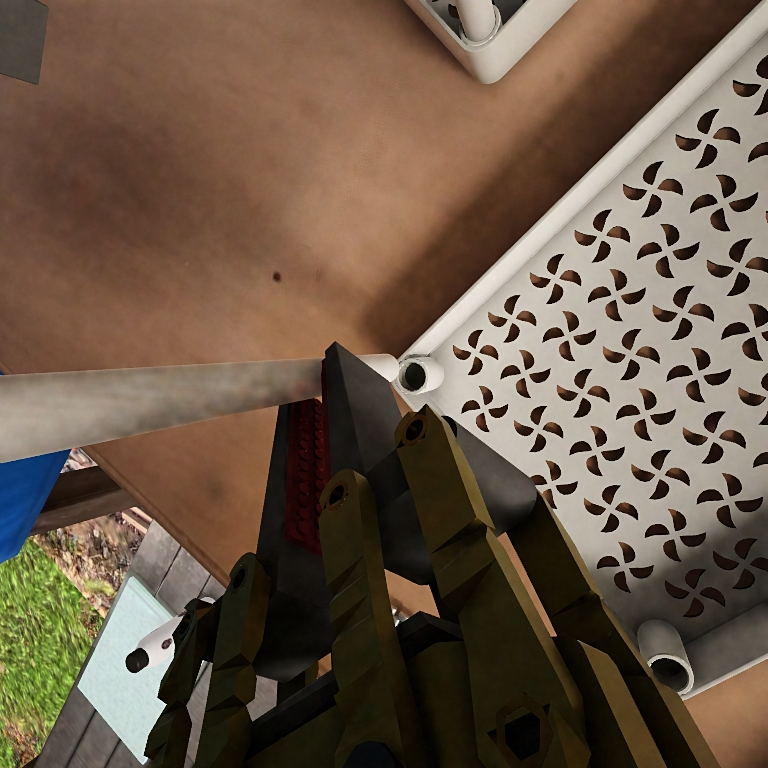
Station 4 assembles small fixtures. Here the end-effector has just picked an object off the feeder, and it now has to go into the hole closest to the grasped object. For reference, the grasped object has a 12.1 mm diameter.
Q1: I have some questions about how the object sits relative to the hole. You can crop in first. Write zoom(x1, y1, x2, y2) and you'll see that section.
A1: zoom(330, 320, 430, 420)
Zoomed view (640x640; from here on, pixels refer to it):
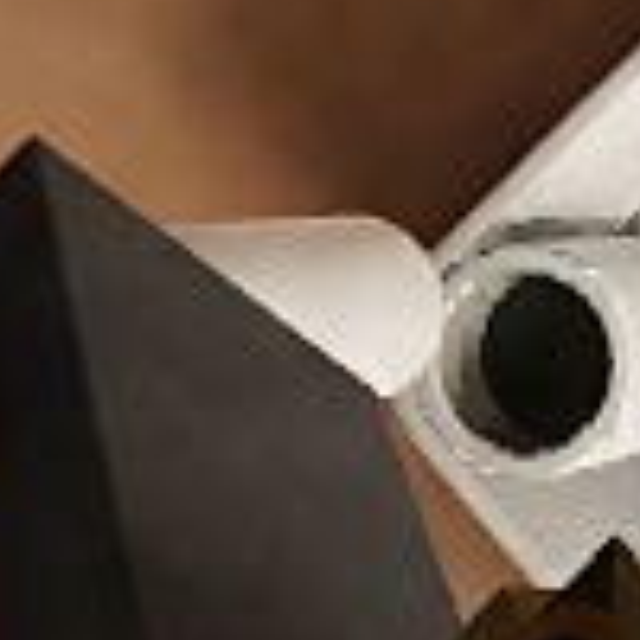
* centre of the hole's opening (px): (521, 361)
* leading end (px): (357, 308)
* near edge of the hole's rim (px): (608, 351)
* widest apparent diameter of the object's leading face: 185 px
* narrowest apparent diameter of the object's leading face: 170 px
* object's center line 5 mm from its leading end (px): (328, 312)
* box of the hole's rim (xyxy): [435, 270, 608, 453]
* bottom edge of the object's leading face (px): (369, 400)
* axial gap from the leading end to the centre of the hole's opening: 10 mm
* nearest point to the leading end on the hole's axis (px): (470, 370)
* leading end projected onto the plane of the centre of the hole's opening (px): (412, 302)

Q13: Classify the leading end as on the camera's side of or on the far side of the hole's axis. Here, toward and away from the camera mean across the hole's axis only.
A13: far side

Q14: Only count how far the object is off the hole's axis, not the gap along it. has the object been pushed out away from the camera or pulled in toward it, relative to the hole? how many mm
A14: pushed out away from the camera, 7 mm
